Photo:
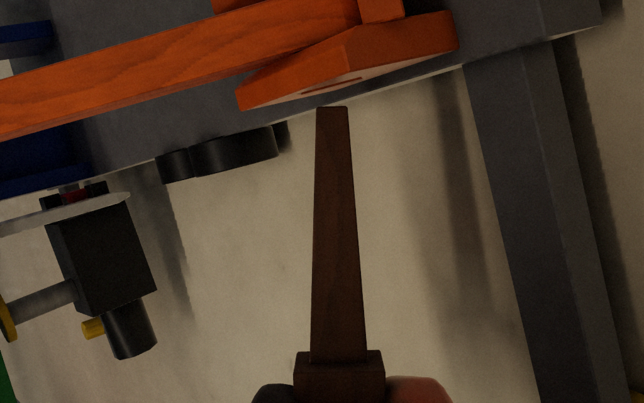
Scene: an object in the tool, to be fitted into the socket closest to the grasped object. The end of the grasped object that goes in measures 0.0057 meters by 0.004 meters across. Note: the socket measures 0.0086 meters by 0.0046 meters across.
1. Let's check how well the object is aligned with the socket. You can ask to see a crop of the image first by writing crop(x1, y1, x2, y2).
crop(230, 20, 510, 300)
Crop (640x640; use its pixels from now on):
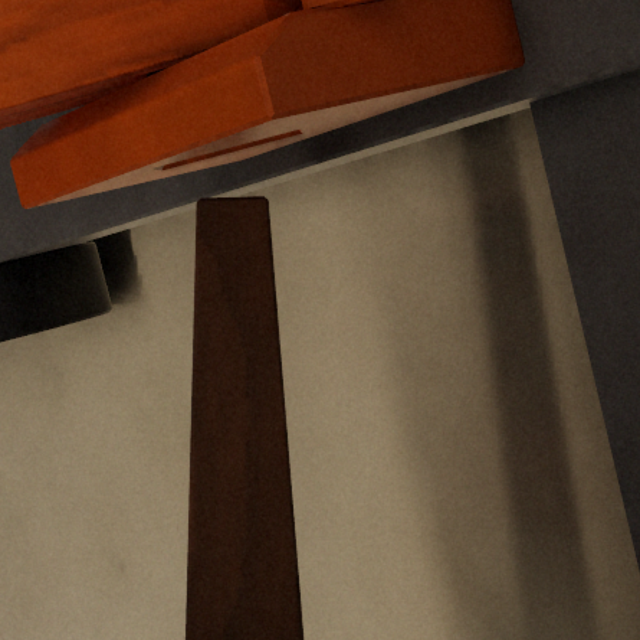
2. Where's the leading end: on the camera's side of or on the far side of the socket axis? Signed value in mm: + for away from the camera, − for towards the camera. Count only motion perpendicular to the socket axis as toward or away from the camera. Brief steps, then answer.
Leading end at x=232, y=198, socket at x=227, y=149
Gap along the axis ≈ 3.3 mm
Pushed straight in, it lands at x=219, y=151
Its miss has a component of 0.2 px towards the camera
Scale that way ≈ 0.83 px/mm
Offset = 0.2 / 0.83 = 0.2 mm
So: -0.2
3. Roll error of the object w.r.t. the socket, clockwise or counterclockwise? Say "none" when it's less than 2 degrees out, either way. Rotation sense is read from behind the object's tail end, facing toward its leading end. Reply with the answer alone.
clockwise
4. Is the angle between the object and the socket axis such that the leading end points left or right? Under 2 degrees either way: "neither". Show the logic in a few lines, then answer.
Leading end at x=232, y=198
30 mm back along its center line: x=244, y=636
If it were straight, that would be at x=347, y=619
The difference has a component of 103.7 px left
At about 14.44 px/mm, that's 103.7 / 14.44 = 7.2 mm
Its tail end leans asin(7.2 / 30) = 14° that way, so its leading end points right
So: right
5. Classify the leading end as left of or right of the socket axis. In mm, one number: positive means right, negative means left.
-0.5
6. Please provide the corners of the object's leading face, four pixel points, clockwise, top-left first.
x=195, y=198, x=269, y=195, x=268, y=199, x=196, y=201
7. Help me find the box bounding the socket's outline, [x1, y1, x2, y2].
[160, 129, 291, 168]
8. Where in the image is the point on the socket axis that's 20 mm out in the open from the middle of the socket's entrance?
x=304, y=433
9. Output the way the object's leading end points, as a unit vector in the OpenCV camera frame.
[-0.03, -1.00, -0.07]
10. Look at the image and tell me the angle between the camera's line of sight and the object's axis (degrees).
87 degrees
